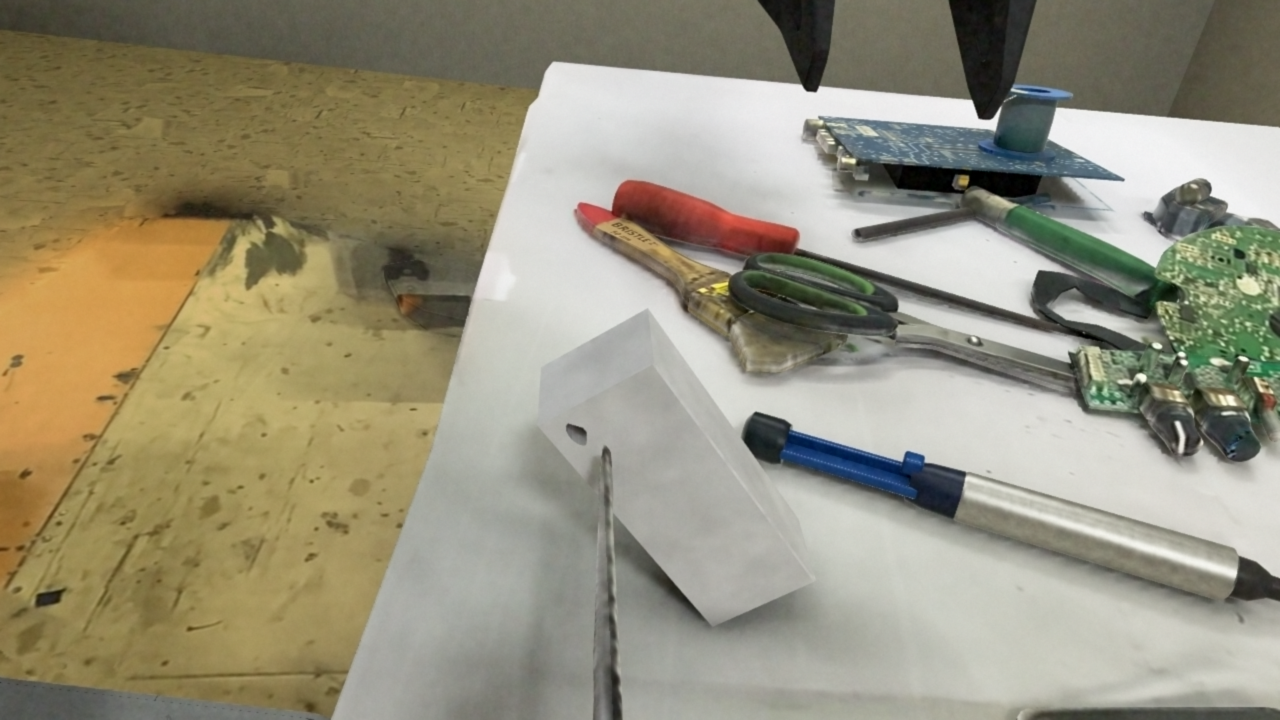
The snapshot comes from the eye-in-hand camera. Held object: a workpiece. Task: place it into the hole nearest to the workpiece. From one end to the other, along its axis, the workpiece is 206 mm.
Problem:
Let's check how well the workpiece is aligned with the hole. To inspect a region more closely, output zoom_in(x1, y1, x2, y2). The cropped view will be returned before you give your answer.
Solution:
zoom_in(520, 370, 680, 530)
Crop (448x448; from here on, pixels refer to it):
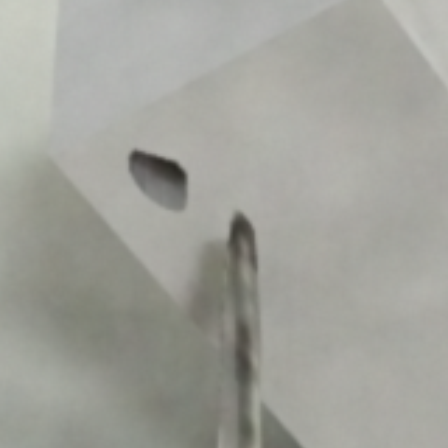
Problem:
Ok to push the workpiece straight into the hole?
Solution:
Not yet. Tilt the workpiece's tail end 3° farther from the camera, pivoting on its leading end. Shift the workpiece 7 mm left and 4 mm farther from the camera. Then guide it straight in.
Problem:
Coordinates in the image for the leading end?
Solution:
(242, 219)
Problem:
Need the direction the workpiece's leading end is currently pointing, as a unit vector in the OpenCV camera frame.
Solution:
[-0.03, -0.51, 0.86]
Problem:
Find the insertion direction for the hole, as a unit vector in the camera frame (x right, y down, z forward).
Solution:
[-0.05, -0.55, 0.83]
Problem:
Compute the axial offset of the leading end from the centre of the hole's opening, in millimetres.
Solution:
10 mm
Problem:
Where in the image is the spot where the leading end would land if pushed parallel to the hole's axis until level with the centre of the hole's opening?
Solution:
(239, 145)
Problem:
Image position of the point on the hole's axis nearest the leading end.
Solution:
(161, 253)
